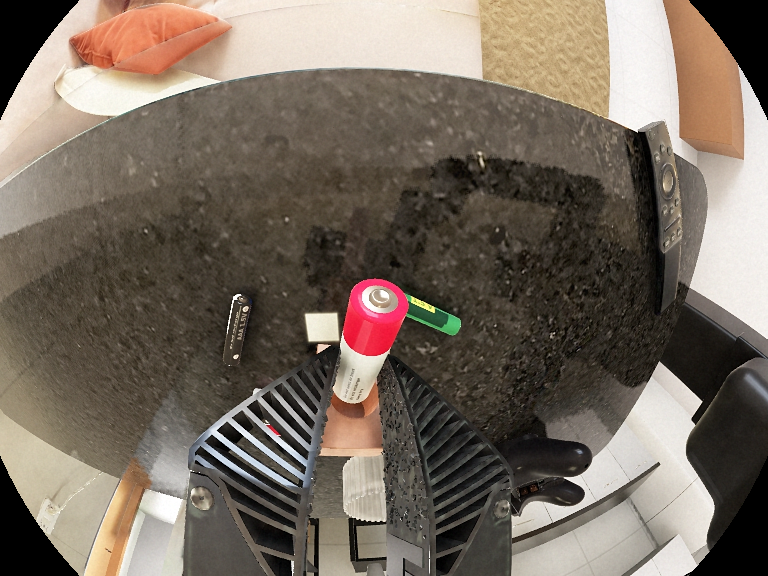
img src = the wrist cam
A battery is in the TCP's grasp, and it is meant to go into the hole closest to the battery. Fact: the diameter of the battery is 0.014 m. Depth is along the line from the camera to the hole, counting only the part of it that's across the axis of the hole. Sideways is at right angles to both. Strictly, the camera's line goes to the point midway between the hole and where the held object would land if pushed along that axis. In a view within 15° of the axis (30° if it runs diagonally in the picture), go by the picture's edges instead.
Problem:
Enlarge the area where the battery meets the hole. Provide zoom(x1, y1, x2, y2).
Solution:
zoom(270, 290, 450, 470)
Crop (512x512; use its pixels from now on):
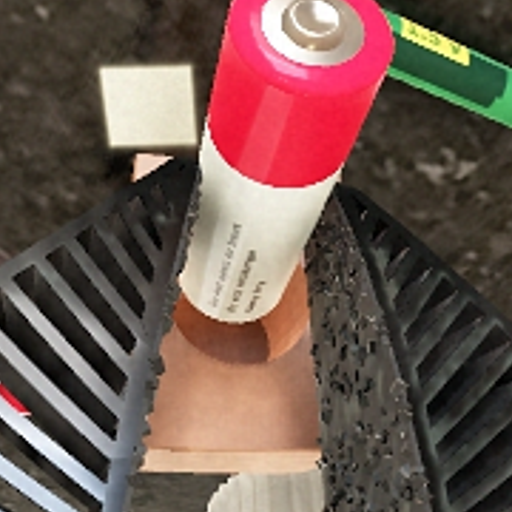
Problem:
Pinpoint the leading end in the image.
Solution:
(232, 274)
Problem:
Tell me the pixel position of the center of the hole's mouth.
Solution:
(240, 295)
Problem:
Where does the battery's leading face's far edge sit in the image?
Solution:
(254, 232)
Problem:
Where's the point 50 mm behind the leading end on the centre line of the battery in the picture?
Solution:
(316, 17)
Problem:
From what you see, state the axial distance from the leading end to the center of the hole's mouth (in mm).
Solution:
4.3 mm
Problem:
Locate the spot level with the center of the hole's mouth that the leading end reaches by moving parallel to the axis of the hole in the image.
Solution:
(227, 283)
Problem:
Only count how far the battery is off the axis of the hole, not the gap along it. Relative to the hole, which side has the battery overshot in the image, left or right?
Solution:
Left
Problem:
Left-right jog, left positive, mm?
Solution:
-2.3 mm
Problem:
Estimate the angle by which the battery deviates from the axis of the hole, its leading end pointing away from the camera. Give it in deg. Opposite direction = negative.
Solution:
-5
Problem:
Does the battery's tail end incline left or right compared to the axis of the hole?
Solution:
left
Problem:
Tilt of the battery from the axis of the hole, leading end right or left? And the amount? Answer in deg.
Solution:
right, 4°
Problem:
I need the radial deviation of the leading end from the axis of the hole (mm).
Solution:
2.4 mm
